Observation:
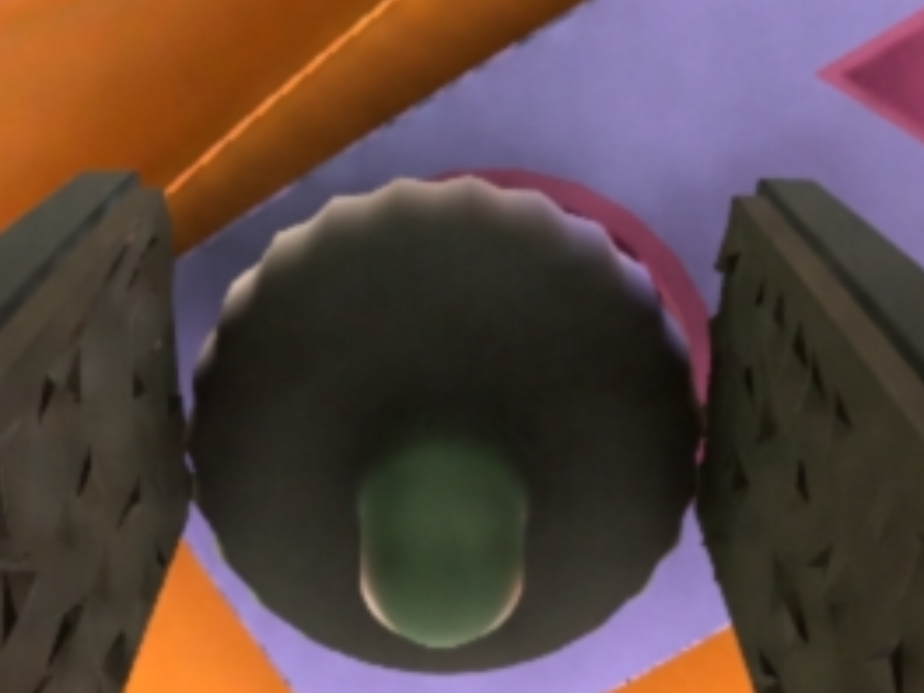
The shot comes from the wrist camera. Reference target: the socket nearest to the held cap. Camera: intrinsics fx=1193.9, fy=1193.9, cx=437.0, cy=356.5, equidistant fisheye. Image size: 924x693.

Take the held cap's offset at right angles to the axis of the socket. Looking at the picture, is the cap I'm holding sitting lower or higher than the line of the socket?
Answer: higher
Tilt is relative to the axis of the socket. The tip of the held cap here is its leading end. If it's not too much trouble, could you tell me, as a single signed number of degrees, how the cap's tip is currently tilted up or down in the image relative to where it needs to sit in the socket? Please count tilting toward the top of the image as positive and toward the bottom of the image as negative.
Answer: +11°
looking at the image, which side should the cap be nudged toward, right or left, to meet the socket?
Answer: right
